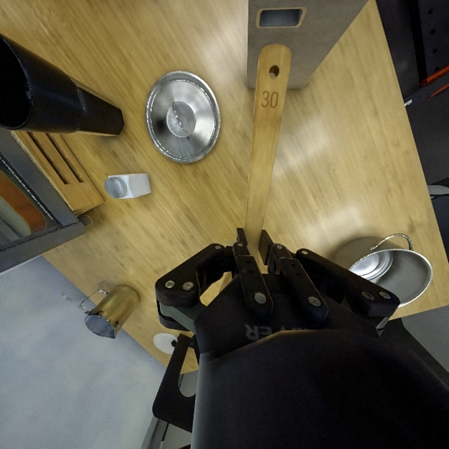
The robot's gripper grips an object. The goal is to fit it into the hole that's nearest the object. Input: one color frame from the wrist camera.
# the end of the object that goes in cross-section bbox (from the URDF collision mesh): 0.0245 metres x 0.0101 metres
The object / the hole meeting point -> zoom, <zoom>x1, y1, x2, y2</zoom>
<zoom>140, 0, 340, 200</zoom>
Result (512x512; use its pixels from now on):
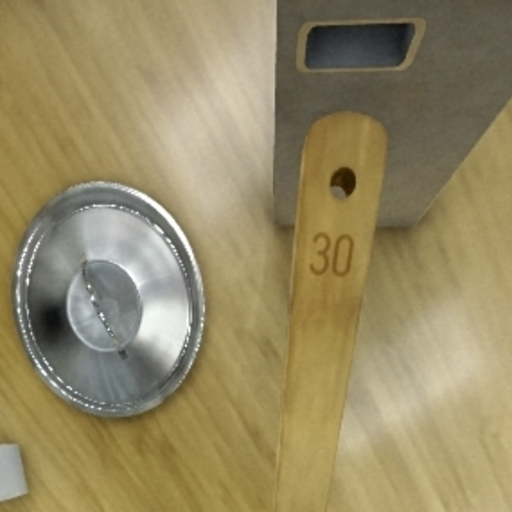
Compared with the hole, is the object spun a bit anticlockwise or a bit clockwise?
clockwise
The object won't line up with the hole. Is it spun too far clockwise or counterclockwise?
It's spun 6.9° too far clockwise.
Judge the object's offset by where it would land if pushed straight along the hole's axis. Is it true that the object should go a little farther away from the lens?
Yes
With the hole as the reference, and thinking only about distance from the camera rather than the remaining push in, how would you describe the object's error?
Closer to the camera than the target
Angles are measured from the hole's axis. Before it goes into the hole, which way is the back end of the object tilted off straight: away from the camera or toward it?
The back end is tilted 2.5° toward the camera.
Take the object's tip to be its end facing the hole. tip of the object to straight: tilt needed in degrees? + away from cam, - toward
-2.5°
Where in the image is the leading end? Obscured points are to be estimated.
(347, 120)
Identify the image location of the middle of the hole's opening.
(357, 47)
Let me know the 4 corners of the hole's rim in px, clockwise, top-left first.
(307, 25), (419, 22), (402, 67), (303, 69)
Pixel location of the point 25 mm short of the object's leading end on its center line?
(334, 223)
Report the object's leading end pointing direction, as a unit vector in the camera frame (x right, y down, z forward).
[0.07, -0.94, -0.33]
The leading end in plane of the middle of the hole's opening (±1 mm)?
no
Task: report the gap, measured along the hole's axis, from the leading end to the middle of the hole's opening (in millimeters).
16.2
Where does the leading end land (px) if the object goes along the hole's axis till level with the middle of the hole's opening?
(358, 42)
